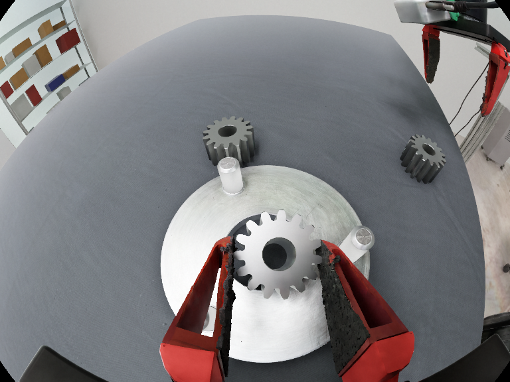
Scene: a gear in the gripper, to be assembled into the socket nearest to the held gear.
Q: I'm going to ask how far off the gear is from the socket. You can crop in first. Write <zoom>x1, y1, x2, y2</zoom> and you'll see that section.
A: <zoom>180, 202, 360, 382</zoom>
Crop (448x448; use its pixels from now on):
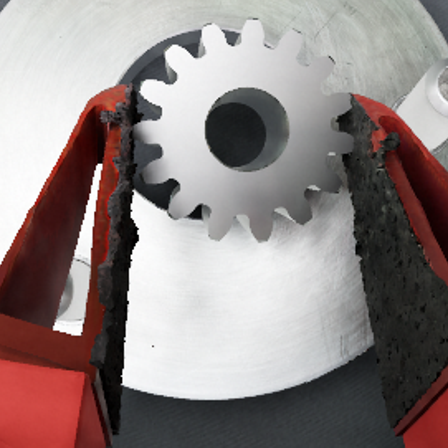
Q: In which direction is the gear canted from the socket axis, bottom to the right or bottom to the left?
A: left
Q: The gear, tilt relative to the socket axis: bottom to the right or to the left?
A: left
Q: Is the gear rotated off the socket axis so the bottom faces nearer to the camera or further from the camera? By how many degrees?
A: further, 15°
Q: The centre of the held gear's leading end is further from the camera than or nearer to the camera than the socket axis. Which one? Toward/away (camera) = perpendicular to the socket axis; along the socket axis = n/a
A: nearer
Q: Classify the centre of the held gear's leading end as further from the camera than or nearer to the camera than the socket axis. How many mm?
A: nearer, 7 mm
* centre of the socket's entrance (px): (209, 117)
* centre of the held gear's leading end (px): (233, 134)
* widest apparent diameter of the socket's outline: 203 px
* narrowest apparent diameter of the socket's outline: 190 px
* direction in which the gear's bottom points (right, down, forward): [-0.02, 0.34, 0.94]
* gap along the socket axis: 8 mm
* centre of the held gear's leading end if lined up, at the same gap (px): (208, 106)
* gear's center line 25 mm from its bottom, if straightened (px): (234, 95)
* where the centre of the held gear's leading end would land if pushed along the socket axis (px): (232, 144)
